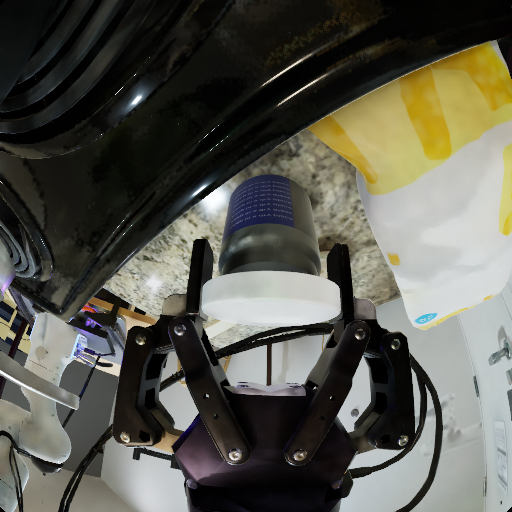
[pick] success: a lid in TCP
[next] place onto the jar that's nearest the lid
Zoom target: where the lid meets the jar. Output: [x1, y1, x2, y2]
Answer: [170, 160, 390, 380]
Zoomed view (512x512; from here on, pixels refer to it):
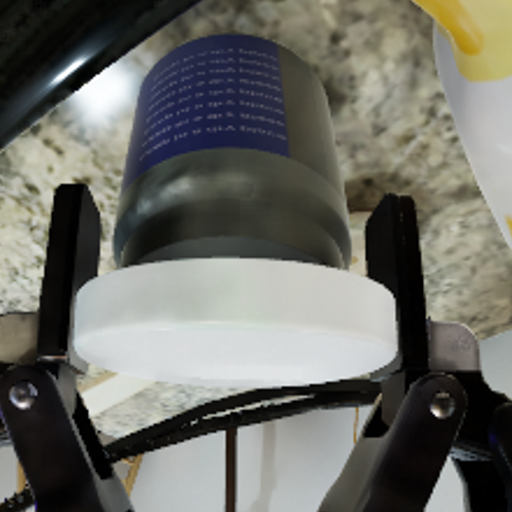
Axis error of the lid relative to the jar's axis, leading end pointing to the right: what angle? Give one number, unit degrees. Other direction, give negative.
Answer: -0.7
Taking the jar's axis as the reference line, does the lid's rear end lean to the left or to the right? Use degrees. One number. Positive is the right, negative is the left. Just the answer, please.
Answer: +0.7
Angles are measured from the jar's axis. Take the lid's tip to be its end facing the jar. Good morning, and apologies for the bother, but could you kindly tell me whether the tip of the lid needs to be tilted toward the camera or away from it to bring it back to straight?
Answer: Away
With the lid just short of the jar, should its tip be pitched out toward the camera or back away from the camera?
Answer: Back away from the camera
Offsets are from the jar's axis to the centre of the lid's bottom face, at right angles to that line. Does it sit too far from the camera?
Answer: No.
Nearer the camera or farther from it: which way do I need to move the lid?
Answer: Farther from it.
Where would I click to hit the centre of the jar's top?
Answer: [231, 312]
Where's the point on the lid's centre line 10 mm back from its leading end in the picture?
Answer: [234, 360]
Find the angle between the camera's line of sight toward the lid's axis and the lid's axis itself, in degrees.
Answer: 74.6°
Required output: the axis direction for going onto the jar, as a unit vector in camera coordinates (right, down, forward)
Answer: [0.06, -0.76, 0.65]
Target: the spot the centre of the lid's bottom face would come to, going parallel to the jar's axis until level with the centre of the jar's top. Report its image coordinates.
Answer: [236, 264]
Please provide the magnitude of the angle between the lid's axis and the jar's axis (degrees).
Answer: 16.6°
